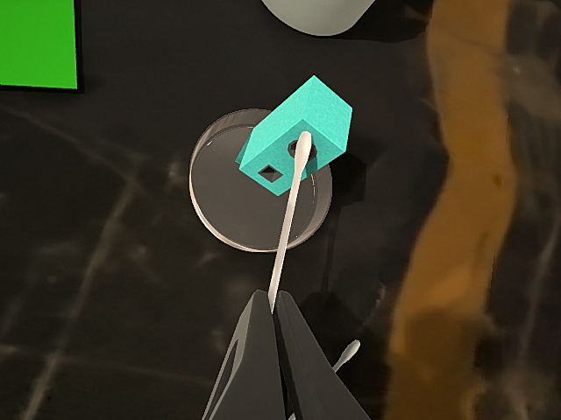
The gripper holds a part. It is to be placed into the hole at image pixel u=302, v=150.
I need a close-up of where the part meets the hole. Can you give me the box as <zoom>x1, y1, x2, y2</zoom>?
<zoom>220, 40, 390, 210</zoom>
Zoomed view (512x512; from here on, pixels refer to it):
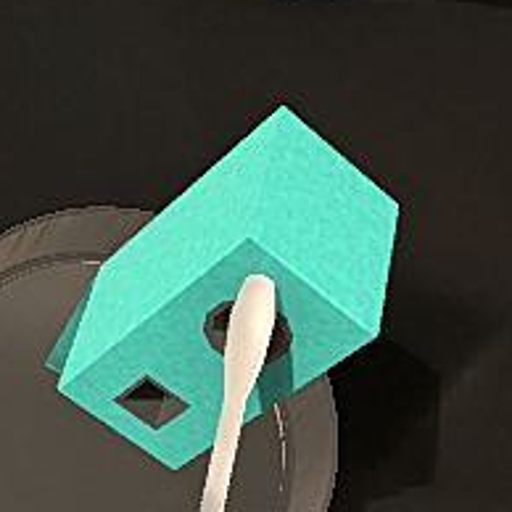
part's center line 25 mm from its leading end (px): (219, 475)
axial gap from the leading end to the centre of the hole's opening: 0.1 mm

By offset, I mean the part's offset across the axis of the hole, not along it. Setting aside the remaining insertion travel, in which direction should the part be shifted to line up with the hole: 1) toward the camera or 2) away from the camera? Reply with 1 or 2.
2

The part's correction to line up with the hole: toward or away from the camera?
Away
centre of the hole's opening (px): (247, 333)
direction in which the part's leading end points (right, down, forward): [0.20, -0.91, 0.37]
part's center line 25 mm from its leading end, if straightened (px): (221, 439)
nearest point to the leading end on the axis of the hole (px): (247, 333)

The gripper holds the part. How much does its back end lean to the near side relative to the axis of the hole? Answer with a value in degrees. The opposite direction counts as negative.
-15.8

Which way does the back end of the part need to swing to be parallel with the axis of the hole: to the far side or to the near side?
near side
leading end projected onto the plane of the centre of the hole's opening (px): (261, 273)
